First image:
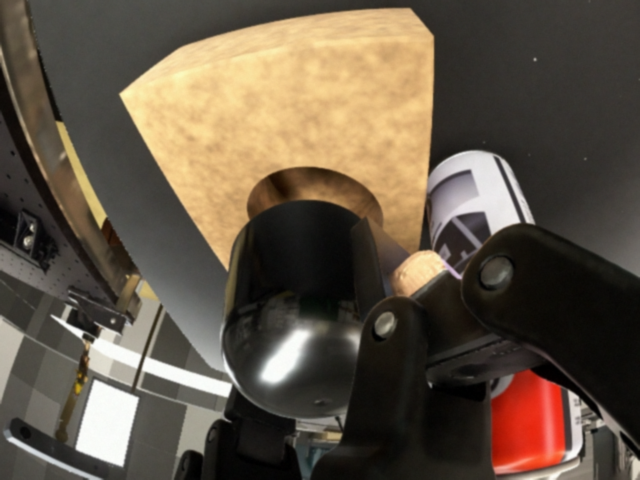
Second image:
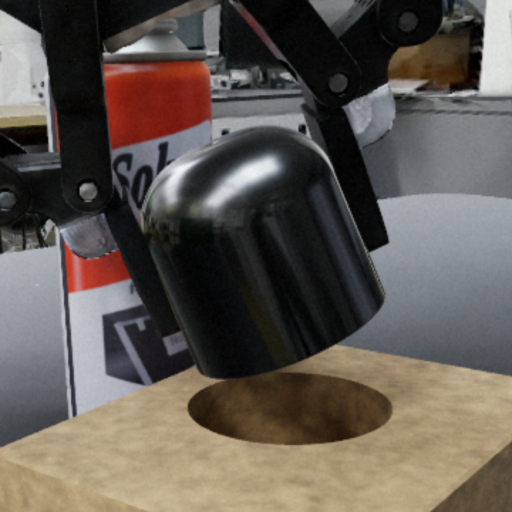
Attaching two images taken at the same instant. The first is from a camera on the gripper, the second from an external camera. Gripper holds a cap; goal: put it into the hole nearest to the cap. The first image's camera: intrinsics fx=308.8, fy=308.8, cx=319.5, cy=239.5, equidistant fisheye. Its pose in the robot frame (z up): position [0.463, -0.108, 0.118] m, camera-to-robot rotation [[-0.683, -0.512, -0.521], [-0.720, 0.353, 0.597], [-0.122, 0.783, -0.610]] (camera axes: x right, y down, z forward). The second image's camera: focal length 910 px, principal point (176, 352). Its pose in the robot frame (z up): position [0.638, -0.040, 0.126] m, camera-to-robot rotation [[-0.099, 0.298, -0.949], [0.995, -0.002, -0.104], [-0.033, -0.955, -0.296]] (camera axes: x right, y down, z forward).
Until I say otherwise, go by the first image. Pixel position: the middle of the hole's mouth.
(313, 221)

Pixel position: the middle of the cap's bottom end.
(304, 265)

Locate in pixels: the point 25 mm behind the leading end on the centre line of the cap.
(311, 319)

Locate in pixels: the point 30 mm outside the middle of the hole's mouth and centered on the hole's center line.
(302, 286)

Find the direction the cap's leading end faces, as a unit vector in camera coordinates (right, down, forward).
[-0.12, -0.57, 0.82]

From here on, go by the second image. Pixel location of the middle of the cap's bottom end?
(289, 328)

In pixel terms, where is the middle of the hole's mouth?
(288, 405)

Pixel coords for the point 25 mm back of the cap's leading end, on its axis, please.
(252, 243)

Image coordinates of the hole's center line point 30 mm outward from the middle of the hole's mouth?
(289, 297)

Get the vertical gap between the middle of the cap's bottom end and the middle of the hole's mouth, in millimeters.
22

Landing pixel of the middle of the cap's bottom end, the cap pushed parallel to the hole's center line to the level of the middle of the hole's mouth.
(288, 405)

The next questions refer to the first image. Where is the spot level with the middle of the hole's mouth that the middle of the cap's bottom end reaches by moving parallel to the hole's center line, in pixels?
(313, 220)

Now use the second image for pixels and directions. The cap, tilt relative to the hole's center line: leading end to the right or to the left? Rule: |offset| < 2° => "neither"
Right

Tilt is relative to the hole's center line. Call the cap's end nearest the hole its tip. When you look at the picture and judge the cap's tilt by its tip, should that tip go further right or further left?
The tip should go further left.

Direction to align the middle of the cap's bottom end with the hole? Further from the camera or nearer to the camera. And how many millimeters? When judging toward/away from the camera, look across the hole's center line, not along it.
0 mm

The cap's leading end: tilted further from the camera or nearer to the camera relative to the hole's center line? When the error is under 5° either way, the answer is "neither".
neither

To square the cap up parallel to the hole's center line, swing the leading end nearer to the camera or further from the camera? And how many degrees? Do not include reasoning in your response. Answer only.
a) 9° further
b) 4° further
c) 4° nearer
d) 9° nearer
c
